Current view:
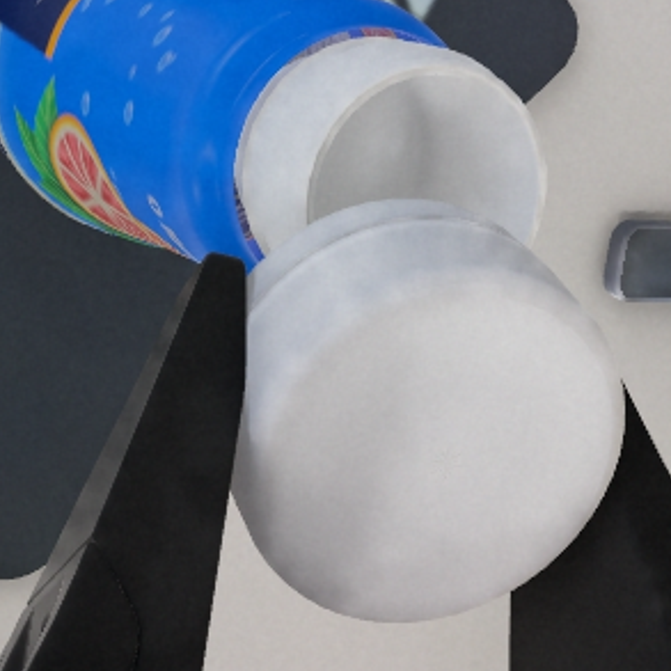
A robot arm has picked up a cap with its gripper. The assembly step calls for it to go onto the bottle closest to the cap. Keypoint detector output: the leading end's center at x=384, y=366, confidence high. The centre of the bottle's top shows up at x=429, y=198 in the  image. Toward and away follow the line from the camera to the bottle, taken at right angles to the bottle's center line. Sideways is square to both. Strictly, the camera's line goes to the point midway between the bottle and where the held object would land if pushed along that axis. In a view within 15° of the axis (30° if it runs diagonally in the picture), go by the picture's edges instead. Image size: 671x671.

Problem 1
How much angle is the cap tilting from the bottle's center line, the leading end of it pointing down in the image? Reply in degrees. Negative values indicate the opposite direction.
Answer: -10

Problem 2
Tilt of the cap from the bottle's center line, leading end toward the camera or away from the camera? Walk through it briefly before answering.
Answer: Leading end at x=384, y=366
20 mm back along its center line: x=445, y=461
If it were straight, that would be at x=474, y=437
The difference has a component of 9.8 px toward the camera
At about 8.26 px/mm, that's 9.8 / 8.26 = 1.2 mm
Its tail end leans asin(1.2 / 20) = 3° that way, so its leading end points away from the camera
=> away

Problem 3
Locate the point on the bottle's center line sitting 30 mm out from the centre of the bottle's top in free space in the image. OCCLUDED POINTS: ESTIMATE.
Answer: x=580, y=266

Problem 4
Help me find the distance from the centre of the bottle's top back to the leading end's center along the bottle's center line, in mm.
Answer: 6.9 mm

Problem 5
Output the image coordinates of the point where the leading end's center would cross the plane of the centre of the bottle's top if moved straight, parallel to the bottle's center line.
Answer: x=358, y=346

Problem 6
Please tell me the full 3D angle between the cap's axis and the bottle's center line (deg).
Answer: 11°
